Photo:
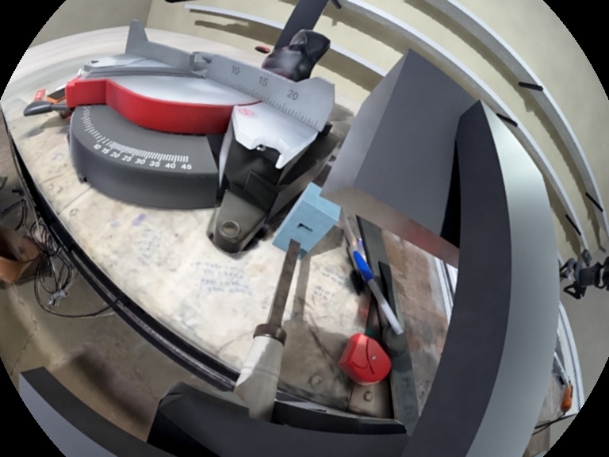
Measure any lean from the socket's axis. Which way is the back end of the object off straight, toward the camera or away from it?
Toward the camera, by 6°.
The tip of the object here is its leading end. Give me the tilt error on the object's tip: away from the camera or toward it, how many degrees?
Away from the camera, 6°
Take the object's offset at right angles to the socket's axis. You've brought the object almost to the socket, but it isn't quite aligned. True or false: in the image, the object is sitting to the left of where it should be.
True
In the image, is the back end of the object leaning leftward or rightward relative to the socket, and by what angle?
Rightward, 4°
